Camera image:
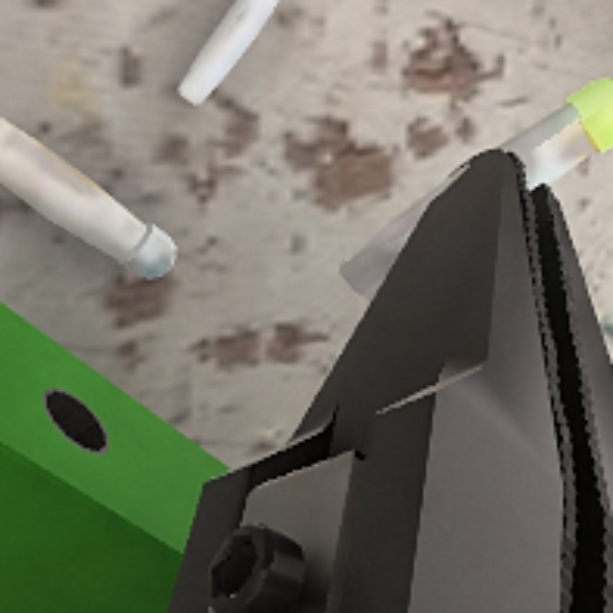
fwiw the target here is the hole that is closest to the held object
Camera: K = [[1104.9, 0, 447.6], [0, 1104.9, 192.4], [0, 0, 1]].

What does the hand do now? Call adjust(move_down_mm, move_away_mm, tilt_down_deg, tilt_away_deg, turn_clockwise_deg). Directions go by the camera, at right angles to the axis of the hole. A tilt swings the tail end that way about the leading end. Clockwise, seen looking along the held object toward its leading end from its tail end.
adjust(-4.4, -2.6, -1, 1, 0)
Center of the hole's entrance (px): [76, 421]
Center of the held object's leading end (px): [351, 284]
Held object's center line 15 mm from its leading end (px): [490, 188]
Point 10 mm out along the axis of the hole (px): [166, 356]
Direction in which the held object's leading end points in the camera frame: [-0.82, 0.57, 0.10]
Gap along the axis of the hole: 27 mm
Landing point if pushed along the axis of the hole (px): [116, 452]
